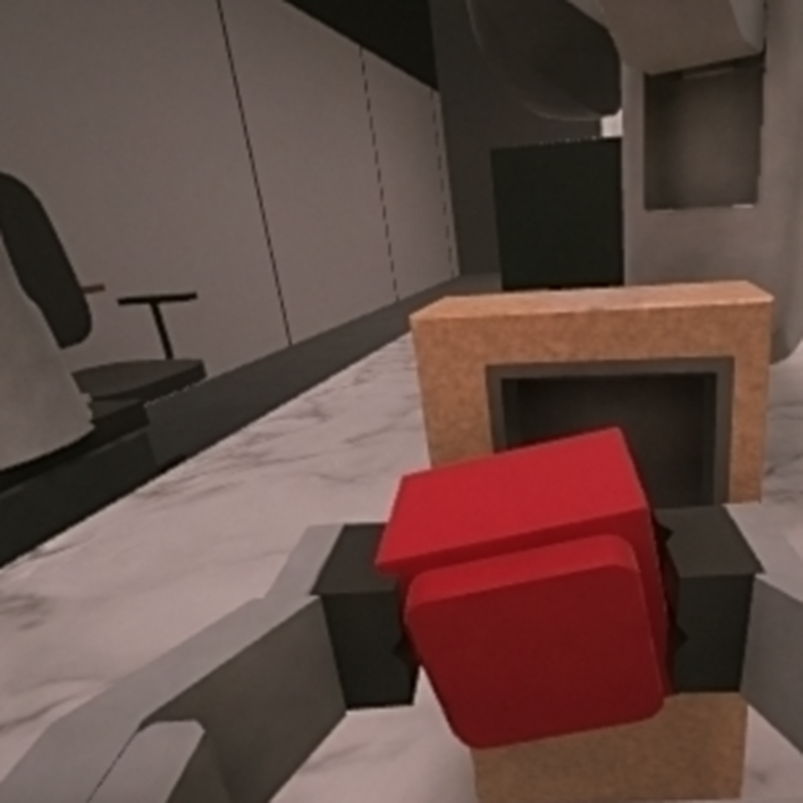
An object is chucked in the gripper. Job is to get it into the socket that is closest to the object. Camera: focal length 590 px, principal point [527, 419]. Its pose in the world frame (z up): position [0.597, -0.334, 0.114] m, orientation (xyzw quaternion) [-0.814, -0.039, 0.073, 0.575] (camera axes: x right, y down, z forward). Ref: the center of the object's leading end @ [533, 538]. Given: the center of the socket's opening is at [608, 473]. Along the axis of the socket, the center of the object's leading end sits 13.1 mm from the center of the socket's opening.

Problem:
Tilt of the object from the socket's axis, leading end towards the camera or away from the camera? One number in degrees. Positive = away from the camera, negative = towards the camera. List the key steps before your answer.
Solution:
Leading end at [533, 538]
20 mm back along its center line: [540, 640]
If it were straight, that would be at [511, 624]
The difference has a component of 12.8 px away from the camera
At about 6.63 px/mm, that's 12.8 / 6.63 = 1.9 mm
Its tail end leans asin(1.9 / 20) = 5° that way, so its leading end points towards the camera
Final answer: -5

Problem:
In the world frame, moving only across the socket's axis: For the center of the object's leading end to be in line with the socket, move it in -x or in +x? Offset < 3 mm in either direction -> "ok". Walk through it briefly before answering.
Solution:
Move right ≈ 10.1 mm, along [0.98, 0.00, -0.19]
Move away from the camera ≈ -6.8 mm, along [-0.19, 0.00, -0.98]
x: 10.1 × 0.98 + -6.8 × -0.19 = 11.2 mm
Final answer: +x

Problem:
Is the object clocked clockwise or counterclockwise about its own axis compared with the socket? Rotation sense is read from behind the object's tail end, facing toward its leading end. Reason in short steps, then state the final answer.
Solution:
Across its leading end, its midline runs from [434, 558] to [636, 516]
Matched to the socket, that would run from [430, 546] to [637, 529]
So it's rolled about 9° counterclockwise
Final answer: counterclockwise

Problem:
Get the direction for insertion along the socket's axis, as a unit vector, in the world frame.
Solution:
[0.00, 1.00, 0.00]

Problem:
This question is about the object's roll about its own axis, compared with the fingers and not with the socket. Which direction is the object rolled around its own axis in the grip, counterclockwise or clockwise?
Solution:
counterclockwise

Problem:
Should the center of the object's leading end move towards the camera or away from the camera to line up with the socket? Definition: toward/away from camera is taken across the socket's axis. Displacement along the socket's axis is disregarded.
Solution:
towards

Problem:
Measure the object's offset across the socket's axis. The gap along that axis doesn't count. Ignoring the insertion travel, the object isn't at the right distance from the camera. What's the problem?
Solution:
It's too far from the camera.

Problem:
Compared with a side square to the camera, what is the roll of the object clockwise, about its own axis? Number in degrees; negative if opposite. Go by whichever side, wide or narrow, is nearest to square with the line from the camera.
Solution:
-10

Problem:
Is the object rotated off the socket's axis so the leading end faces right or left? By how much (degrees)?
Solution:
11 deg left

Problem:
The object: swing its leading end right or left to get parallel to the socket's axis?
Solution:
right

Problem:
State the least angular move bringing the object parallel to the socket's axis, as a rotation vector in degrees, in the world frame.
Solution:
[-8, 0, -10]

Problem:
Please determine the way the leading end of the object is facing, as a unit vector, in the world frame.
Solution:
[-0.17, 0.98, 0.13]

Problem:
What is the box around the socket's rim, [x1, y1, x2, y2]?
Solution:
[499, 371, 717, 563]

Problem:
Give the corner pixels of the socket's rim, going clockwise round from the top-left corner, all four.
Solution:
[499, 378], [717, 371], [711, 563], [516, 559]

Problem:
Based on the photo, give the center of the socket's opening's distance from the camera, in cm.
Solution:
10.0 cm

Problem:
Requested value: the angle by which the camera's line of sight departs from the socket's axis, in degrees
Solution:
25

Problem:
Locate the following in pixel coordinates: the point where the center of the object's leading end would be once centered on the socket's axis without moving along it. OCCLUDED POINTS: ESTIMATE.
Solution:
[606, 510]

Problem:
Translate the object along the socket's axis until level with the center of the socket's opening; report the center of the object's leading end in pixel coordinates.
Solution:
[544, 498]
